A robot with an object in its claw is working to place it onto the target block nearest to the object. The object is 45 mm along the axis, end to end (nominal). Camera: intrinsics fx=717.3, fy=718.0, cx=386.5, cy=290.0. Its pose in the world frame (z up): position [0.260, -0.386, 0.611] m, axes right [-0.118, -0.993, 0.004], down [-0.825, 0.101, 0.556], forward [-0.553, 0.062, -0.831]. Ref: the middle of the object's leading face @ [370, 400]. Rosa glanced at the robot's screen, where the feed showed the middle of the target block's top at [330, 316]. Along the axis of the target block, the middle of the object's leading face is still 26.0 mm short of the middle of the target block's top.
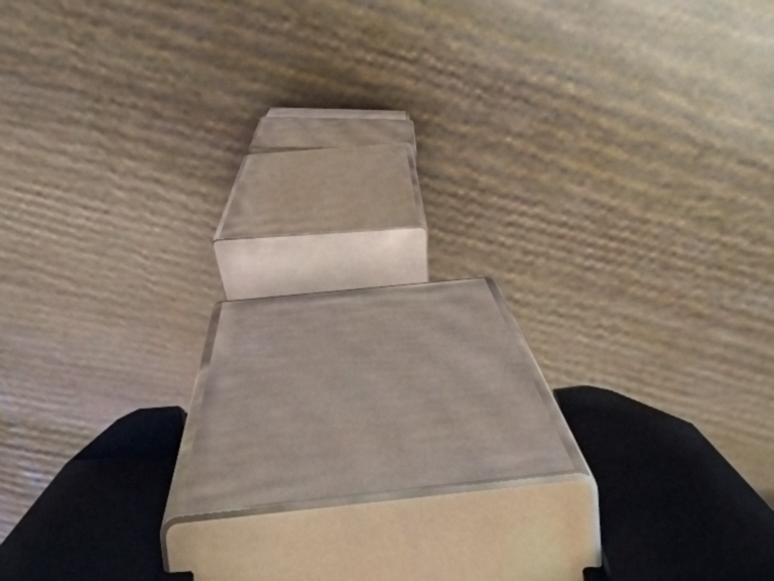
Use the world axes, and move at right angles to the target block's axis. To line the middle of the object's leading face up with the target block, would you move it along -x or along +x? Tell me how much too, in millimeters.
-x, 6.0 mm
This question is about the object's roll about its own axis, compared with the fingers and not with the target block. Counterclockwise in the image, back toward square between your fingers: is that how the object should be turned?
No
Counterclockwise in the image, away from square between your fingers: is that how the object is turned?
Yes
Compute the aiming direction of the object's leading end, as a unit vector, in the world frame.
[-0.13, 0.05, -0.99]
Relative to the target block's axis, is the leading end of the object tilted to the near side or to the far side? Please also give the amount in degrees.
Far side, 7.8°
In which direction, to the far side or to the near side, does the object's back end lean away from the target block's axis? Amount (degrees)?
Near side, 7.8°
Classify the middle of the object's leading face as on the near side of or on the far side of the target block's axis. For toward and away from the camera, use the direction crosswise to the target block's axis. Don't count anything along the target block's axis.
Near side
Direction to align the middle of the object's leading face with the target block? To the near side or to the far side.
Far side
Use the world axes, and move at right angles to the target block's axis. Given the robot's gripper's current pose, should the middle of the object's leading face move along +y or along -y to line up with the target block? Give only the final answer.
+y
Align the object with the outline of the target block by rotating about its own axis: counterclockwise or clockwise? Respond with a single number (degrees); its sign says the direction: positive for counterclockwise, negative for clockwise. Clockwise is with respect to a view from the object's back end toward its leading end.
-2.1
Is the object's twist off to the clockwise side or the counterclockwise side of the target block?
counterclockwise
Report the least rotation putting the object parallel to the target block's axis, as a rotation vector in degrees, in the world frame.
[-3, -7, 0]
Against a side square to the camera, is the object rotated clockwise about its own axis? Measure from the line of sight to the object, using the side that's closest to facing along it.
No
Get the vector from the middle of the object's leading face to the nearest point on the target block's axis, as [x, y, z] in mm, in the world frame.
[-6.0, 7.3, 0.0]
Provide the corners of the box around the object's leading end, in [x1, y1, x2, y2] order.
[212, 267, 506, 514]
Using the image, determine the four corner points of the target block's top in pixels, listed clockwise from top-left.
[209, 239], [428, 225], [435, 383], [246, 394]
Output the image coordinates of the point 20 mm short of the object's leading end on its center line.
[374, 529]
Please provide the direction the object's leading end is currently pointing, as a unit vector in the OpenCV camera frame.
[-0.04, -0.44, 0.90]
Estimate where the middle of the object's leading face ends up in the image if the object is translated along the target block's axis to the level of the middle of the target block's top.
[373, 278]
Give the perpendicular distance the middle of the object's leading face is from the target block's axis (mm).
9.4 mm
